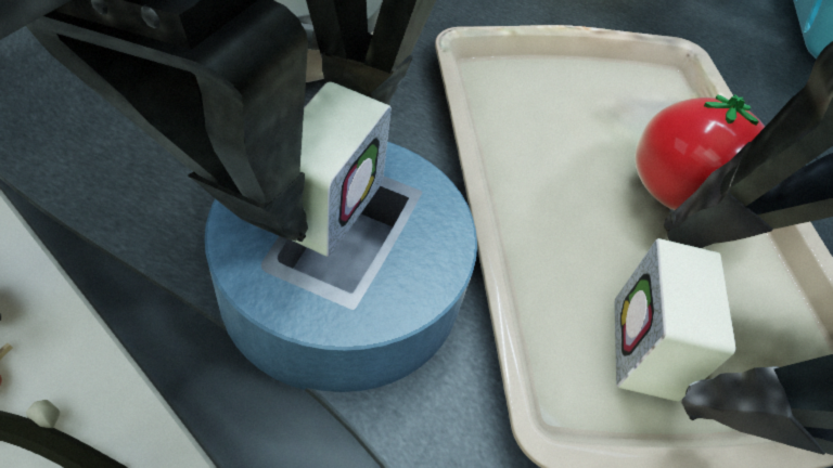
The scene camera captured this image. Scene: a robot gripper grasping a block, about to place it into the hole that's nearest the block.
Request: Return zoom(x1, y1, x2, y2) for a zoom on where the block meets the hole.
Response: zoom(180, 120, 460, 400)
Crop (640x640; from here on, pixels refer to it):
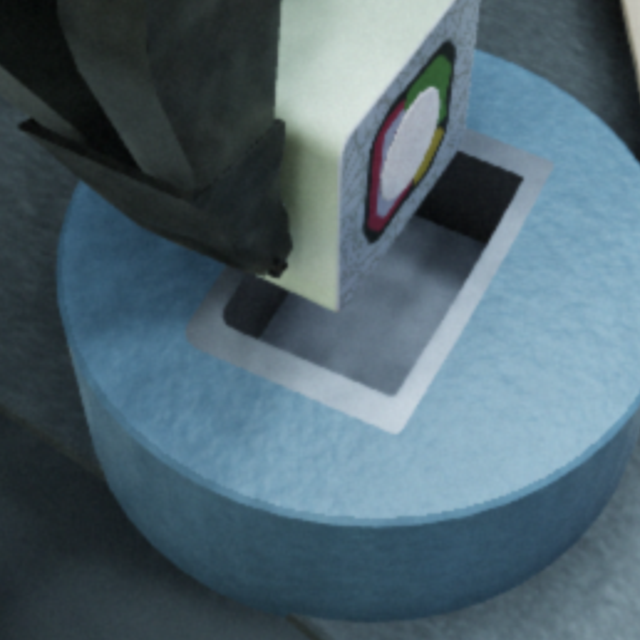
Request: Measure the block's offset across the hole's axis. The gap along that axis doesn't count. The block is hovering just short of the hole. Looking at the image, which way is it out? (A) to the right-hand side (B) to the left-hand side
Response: B
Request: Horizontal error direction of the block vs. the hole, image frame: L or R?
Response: L
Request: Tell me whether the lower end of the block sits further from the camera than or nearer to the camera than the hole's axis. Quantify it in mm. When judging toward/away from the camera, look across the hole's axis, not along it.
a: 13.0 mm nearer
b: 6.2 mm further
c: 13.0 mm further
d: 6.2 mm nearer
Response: b
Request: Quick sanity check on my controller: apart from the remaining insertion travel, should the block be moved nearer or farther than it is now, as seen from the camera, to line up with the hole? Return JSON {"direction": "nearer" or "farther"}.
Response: {"direction": "nearer"}
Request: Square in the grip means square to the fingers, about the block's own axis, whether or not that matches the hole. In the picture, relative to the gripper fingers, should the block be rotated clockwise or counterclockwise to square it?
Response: It should be rotated clockwise.
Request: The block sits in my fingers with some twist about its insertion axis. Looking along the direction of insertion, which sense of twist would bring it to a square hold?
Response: Clockwise
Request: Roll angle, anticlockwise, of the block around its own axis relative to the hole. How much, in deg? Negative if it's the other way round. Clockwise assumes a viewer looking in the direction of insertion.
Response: -2
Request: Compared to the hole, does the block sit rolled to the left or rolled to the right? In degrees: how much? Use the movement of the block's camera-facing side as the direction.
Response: 2 degrees left
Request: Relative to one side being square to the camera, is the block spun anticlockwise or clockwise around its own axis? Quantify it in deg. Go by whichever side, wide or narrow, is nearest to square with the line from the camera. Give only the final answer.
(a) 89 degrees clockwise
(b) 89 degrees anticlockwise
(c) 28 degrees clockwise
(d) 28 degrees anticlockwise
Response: c
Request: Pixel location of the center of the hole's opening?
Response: [377, 244]
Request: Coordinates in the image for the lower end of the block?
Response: [338, 198]
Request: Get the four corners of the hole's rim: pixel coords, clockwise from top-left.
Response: [360, 111], [526, 177], [398, 400], [211, 319]
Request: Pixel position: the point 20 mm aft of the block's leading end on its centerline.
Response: [340, 100]
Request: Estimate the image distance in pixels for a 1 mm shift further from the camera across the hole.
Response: 5.6
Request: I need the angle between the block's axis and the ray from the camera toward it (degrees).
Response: 39
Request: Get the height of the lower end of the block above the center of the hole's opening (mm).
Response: 2.3
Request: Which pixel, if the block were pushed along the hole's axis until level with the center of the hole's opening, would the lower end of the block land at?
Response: [337, 208]
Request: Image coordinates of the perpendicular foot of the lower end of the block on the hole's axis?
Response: [378, 234]
